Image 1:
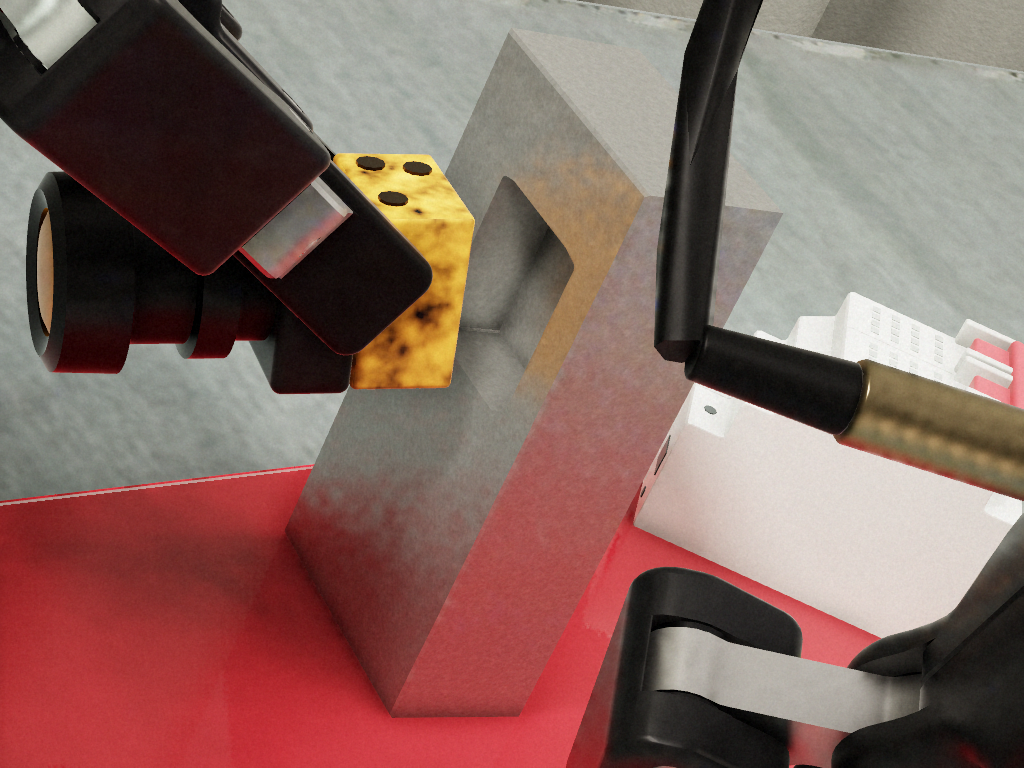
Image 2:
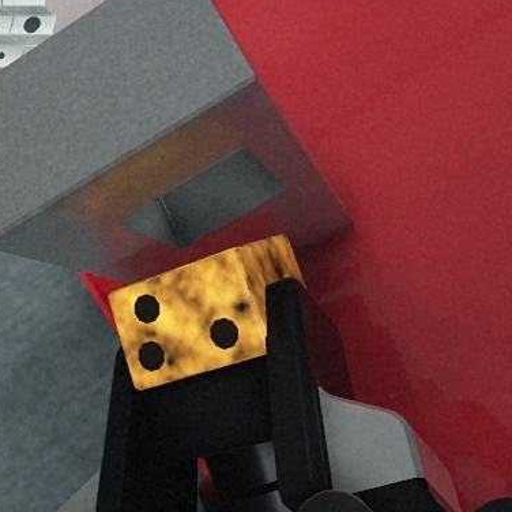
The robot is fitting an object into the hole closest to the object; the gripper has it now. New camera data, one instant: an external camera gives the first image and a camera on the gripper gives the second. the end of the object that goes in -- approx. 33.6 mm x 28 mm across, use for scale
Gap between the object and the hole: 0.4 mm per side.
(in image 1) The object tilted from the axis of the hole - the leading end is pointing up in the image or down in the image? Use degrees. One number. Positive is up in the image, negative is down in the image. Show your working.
Leading end at (441, 270)
50 mm back along its center line: (161, 270)
If it were straight, that would be at (189, 243)
The difference has a component of 29.7 px down in the image
At about 5.97 px/mm, that's 29.7 / 5.97 = 5.0 mm
Its back end leans asin(5.0 / 50) = 6° that way, so its leading end points up in the image
=> 6

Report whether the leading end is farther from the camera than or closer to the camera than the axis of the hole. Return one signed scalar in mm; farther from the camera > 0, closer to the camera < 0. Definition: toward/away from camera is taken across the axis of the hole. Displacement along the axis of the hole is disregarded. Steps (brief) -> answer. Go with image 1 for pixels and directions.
Image 1: leading end at (441, 270), hole at (502, 295)
Image 2: leading end at (202, 260), hole at (208, 204)
Let g be the gap along the axis, d the offset away from image 1's camera, and s the offset downward in image 1
s ≈ -3.4 mm
In image 1 it looks 11.2 mm out along the axis: 0.83 g + 0.56 d = 11.2
In image 2 it looks -6.1 mm across the axis (right is positive): -0.72 d + 0.69 s = -6.1
Solving: g = 10.0 mm, d = 5.2 mm
=> 5.2

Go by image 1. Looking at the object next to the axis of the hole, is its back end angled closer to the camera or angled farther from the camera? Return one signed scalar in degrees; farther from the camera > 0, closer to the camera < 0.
15

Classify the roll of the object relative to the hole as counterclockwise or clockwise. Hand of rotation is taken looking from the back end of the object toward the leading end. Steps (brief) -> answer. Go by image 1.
Across its leading end, its midline runs from (429, 353) to (454, 184)
Matched to the hole, that would run from (425, 346) to (458, 191)
So it's rolled about 9° counterclockwise
=> Counterclockwise
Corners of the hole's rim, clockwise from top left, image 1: (505, 170), (577, 262), (499, 422), (433, 326)
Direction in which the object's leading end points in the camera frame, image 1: [0.94, -0.02, 0.33]
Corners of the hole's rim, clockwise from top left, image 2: (114, 221), (244, 144), (286, 189), (181, 250)
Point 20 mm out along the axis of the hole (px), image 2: (251, 291)
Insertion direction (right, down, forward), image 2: [-0.40, -0.79, 0.47]
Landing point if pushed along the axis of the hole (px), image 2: (183, 218)
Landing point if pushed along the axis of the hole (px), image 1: (488, 275)
